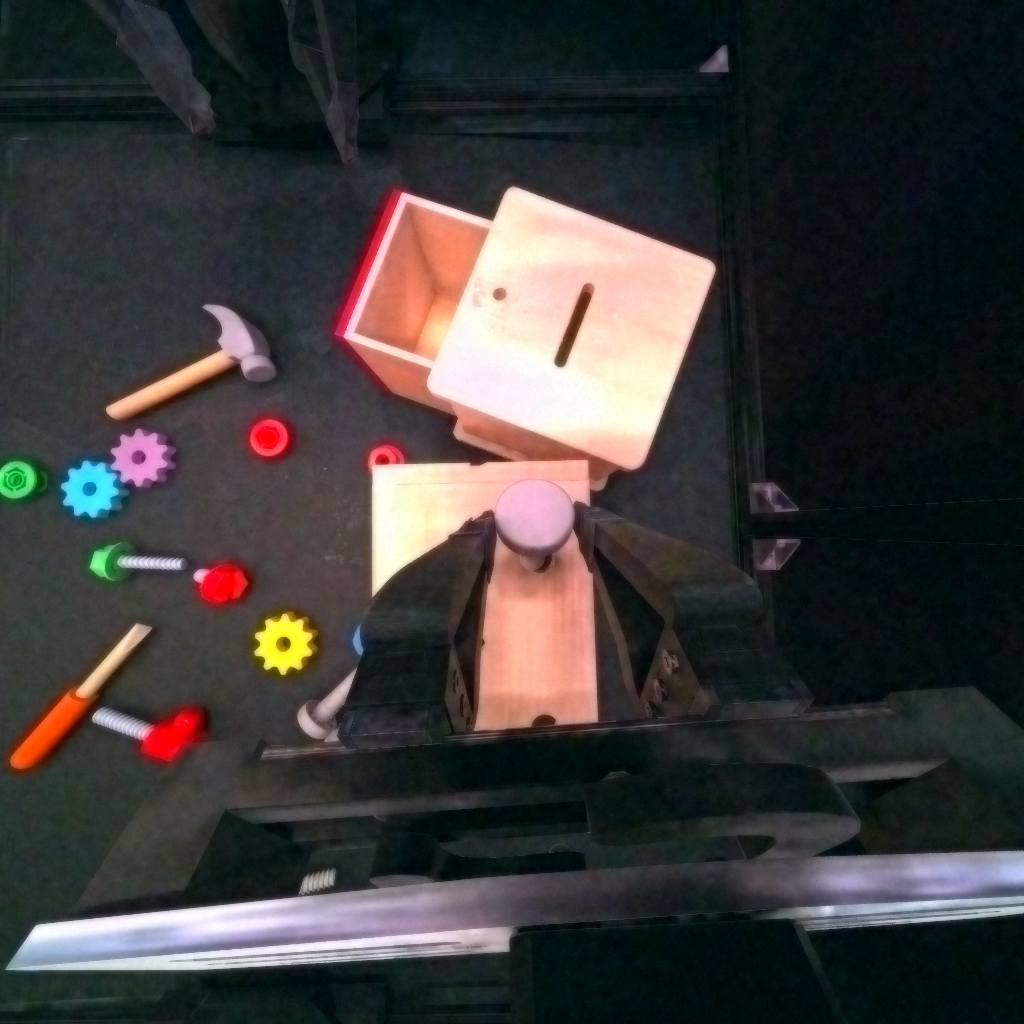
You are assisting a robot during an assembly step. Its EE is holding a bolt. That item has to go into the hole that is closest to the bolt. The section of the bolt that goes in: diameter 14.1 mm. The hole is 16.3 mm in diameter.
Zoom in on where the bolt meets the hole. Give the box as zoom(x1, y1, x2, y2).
zoom(470, 480, 590, 600)
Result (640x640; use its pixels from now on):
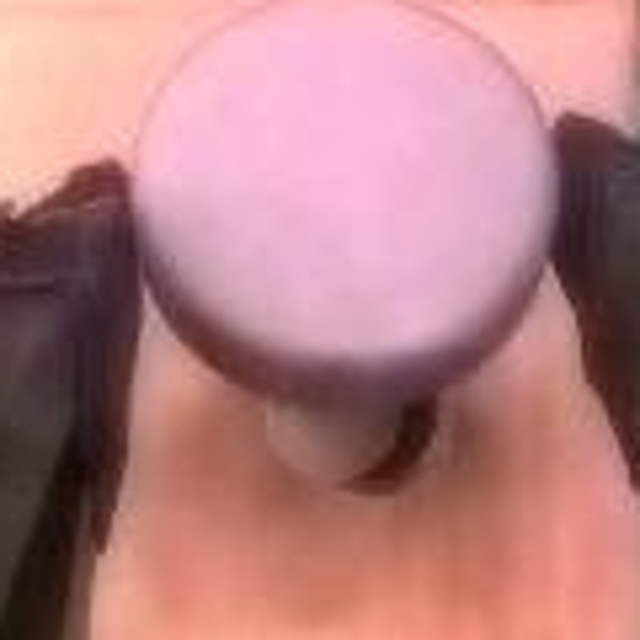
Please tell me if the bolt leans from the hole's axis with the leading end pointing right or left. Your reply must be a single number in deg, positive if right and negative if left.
2
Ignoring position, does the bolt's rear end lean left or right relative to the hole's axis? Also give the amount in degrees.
Left, 2 degrees
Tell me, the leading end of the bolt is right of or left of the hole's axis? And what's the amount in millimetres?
Left, 5.0 mm
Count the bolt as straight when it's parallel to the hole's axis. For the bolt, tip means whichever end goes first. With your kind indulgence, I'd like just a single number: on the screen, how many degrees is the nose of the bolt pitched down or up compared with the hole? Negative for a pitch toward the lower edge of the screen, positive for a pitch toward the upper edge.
-26°
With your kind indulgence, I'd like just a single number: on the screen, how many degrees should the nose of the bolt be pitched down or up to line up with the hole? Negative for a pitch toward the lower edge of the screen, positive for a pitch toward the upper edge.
+26°
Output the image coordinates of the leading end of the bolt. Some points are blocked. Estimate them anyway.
[332, 419]
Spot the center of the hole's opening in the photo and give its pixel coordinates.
[376, 418]
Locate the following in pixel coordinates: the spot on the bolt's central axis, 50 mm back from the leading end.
[342, 195]
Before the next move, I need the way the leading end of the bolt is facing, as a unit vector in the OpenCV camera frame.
[0.04, 0.48, 0.88]
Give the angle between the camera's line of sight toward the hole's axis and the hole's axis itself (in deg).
7 degrees
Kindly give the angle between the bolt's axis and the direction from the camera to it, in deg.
21 degrees
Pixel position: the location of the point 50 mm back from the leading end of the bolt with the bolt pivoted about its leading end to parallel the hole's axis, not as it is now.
[375, 477]
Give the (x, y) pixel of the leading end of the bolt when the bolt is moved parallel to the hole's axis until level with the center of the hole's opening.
[329, 416]
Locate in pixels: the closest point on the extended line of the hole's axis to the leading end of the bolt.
[380, 421]
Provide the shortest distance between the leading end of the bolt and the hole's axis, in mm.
5.0 mm
